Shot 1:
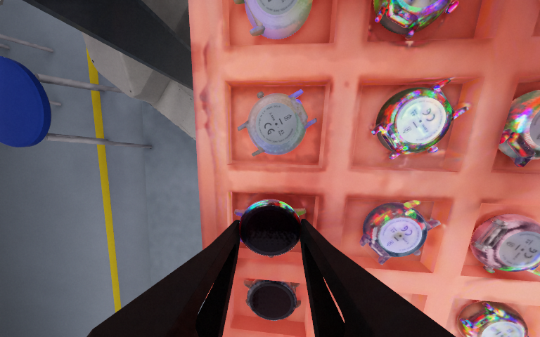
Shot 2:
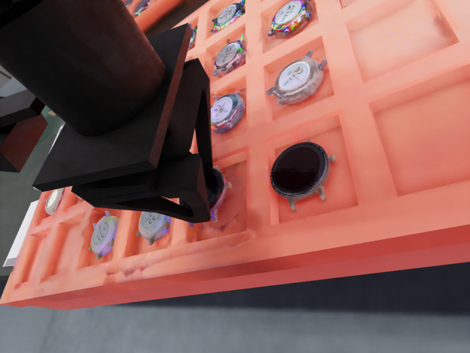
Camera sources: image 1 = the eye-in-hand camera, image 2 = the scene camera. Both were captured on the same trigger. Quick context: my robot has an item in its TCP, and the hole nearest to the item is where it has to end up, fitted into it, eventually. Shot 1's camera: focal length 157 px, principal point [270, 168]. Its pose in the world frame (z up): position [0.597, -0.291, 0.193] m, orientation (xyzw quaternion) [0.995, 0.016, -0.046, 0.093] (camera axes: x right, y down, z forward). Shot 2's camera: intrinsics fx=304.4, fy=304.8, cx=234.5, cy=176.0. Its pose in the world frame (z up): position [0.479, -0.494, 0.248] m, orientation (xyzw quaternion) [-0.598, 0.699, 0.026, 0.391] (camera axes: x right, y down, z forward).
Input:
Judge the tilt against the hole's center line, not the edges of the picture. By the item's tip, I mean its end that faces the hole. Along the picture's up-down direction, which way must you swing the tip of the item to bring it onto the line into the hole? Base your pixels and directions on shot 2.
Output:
Upward

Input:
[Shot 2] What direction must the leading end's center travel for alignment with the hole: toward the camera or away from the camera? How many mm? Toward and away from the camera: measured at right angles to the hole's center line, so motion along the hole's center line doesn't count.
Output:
Toward, 5.4 mm

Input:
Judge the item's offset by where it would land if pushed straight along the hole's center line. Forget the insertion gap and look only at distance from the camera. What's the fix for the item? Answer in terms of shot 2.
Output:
Move it toward the camera.
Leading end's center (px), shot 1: [270, 222]
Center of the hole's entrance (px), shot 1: [270, 228]
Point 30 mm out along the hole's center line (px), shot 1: [266, 257]
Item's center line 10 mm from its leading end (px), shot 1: [269, 230]
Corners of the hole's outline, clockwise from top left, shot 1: [226, 191], [319, 196], [313, 264], [228, 256]
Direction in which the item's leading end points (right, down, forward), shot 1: [0.03, -0.25, 0.97]
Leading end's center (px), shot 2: [207, 197]
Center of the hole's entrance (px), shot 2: [217, 196]
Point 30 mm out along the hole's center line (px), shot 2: [191, 180]
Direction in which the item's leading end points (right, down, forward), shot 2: [0.52, 0.50, 0.69]
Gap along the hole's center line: 3.2 mm
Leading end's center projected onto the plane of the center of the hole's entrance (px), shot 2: [210, 198]
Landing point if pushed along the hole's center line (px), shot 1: [270, 220]
